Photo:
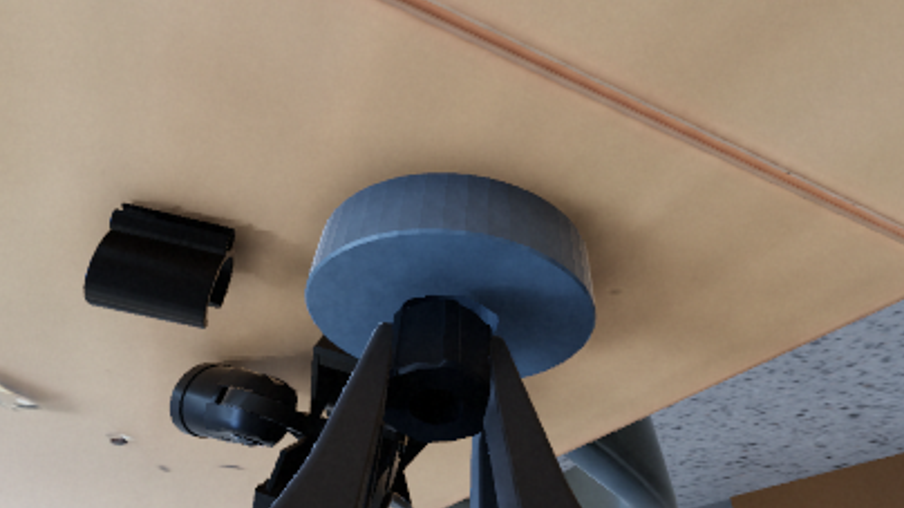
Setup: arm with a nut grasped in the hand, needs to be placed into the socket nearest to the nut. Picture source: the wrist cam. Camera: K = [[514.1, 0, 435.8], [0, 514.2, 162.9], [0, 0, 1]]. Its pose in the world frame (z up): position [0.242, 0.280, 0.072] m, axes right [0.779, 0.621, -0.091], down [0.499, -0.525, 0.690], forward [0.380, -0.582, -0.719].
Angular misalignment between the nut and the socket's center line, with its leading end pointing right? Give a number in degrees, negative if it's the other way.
-2
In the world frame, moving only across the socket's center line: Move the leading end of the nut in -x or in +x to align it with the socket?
+x
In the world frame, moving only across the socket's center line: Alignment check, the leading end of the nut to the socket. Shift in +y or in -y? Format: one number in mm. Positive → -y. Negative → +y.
5.6
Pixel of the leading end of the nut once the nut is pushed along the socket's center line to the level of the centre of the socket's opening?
x=442, y=302
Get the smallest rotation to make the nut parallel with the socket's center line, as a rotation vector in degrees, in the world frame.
[14, 7, 0]
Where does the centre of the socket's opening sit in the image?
x=447, y=322
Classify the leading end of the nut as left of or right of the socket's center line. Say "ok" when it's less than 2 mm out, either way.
ok
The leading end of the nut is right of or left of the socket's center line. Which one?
left
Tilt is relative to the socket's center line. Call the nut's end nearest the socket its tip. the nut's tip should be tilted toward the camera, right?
yes
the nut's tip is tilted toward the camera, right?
no
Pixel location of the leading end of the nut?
x=439, y=336
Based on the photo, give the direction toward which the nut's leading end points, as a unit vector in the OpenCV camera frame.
[0.04, -0.48, 0.88]
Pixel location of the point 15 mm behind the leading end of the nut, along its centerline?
x=436, y=402
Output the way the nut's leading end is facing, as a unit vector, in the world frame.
[0.13, -0.24, -0.96]
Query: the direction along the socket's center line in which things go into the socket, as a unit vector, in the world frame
[0.00, 0.00, -1.00]
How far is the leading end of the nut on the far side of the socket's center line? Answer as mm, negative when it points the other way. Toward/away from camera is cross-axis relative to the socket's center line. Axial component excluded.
-8.0
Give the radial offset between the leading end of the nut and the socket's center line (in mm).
8.1 mm
